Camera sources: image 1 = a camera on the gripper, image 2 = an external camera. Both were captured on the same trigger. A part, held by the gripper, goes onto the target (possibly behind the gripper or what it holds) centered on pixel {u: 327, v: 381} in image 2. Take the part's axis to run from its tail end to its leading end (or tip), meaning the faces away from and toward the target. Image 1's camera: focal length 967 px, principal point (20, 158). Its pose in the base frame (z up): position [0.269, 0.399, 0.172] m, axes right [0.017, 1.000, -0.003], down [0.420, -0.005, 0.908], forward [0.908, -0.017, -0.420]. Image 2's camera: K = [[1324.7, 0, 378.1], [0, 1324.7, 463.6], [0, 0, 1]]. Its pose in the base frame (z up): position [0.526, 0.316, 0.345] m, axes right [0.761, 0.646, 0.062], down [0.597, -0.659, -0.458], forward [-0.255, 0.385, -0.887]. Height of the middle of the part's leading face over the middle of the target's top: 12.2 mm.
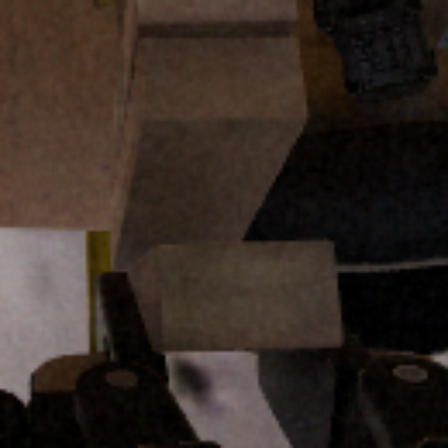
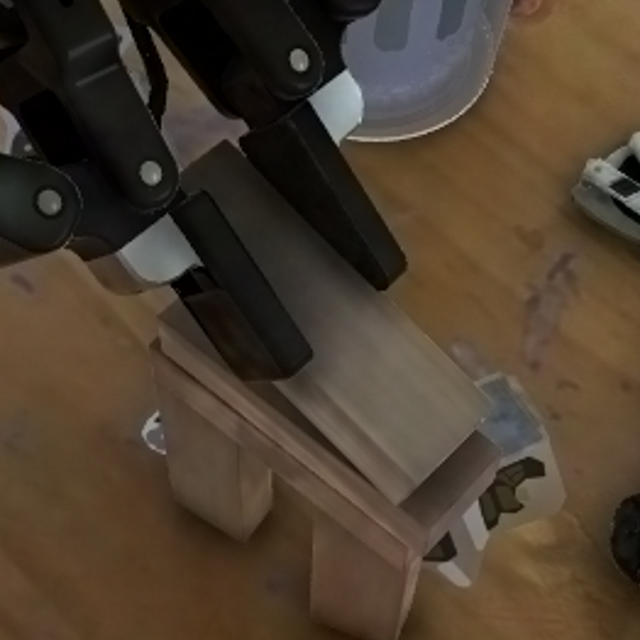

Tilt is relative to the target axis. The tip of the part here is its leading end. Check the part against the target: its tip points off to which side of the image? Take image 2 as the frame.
Left

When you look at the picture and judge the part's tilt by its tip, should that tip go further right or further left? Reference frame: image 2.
The tip should go further right.

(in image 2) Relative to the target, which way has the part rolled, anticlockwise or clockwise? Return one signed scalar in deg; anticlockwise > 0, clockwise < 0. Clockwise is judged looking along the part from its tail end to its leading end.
-1

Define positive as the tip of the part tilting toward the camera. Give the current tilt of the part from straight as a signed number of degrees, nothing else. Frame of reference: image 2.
-7

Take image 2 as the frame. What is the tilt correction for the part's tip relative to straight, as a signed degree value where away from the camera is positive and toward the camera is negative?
-7°
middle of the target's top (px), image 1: (191, 213)
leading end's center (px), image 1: (194, 265)
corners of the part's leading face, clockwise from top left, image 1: (103, 282), (155, 244), (335, 239), (218, 279)
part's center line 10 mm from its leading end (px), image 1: (197, 323)
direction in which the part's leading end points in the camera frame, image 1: [-0.03, -0.98, 0.20]
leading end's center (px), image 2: (303, 336)
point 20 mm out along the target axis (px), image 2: (329, 328)
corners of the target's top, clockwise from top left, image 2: (152, 314), (235, 243), (507, 449), (429, 533)
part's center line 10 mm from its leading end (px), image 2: (313, 315)
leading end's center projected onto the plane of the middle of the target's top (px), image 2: (302, 368)
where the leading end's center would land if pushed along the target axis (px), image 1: (189, 201)
